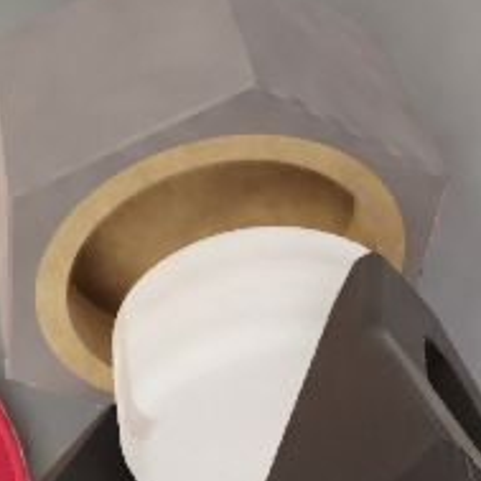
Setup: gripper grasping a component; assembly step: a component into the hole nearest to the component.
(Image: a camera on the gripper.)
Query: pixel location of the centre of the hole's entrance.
(225, 281)
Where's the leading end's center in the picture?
(264, 330)
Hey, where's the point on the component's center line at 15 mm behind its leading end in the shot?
(273, 415)
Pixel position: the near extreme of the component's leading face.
(234, 224)
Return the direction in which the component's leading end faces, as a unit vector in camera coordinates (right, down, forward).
[-0.09, -0.66, 0.74]
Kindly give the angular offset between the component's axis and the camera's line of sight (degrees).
48°
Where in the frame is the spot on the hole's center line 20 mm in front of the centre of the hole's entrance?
(254, 385)
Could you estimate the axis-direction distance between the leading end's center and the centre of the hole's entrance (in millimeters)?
10.8 mm
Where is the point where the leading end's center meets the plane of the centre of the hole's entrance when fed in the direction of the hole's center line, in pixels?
(248, 277)
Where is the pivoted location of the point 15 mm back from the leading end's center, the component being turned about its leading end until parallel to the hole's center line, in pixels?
(289, 413)
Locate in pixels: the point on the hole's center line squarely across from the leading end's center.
(240, 335)
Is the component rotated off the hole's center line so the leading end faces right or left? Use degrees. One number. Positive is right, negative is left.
8
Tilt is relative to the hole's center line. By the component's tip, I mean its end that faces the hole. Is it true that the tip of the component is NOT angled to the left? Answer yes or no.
yes
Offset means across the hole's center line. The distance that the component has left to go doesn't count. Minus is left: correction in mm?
-3.4 mm
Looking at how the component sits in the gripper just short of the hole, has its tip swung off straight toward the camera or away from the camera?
Its tip has swung 2° away from the camera.
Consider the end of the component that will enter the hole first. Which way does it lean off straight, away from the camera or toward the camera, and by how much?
Away from the camera, 2°
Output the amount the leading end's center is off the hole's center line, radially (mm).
3.4 mm
